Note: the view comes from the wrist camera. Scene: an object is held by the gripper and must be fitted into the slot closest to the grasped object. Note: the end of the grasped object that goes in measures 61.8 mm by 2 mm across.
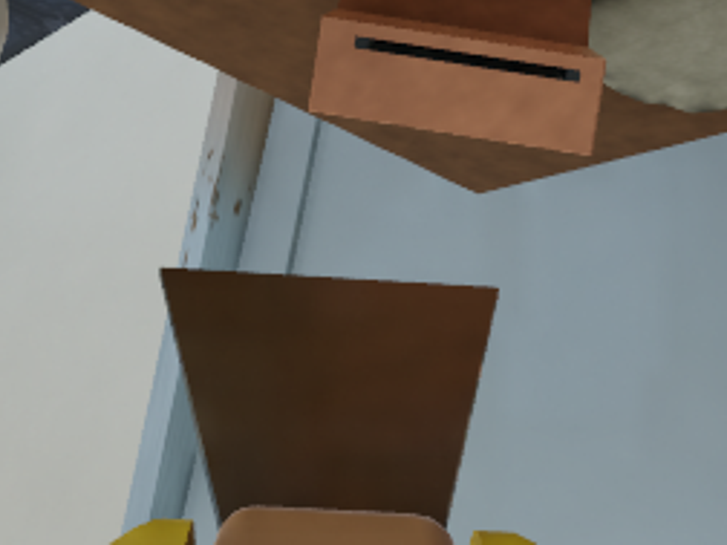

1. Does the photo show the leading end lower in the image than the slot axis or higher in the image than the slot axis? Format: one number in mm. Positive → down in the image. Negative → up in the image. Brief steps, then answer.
Leading end at (330, 281), slot at (466, 59)
Gap along the axis ≈ 158.8 mm
Pushed straight in, it lands at (381, 143)
Its miss has a component of 85.3 px down in the image
Scale that way ≈ 3.15 px/mm
Offset = 85.3 / 3.15 = 27.1 mm
Answer: 27.1
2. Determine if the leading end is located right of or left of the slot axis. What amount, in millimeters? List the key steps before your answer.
Leading end at (330, 281), slot at (466, 59)
Gap along the axis ≈ 158.8 mm
Pushed straight in, it lands at (381, 143)
Its miss has a component of 85.3 px left
Scale that way ≈ 3.16 px/mm
Offset = 85.3 / 3.16 = 27.0 mm
Answer: 27.0 mm left
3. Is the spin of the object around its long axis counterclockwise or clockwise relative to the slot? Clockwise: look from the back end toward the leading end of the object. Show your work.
Across its leading end, its midline runs from (160, 271) to (497, 291)
Matched to the slot, that would run from (162, 258) to (496, 304)
So it's rolled about 4° counterclockwise
Answer: counterclockwise
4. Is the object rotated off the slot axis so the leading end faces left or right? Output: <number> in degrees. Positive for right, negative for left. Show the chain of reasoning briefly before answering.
Leading end at (330, 281)
50 mm back along its center line: (329, 383)
If it were straight, that would be at (293, 380)
The difference has a component of 36.1 px right
At about 7.13 px/mm, that's 36.1 / 7.13 = 5.1 mm
Its back end leans asin(5.1 / 50) = 6° that way, so its leading end points left
Answer: -6
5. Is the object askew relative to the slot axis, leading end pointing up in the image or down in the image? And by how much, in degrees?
1° up
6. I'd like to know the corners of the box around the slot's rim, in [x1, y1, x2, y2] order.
[367, 38, 567, 80]
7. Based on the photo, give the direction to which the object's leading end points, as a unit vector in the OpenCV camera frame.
[-0.04, -0.04, 1.00]
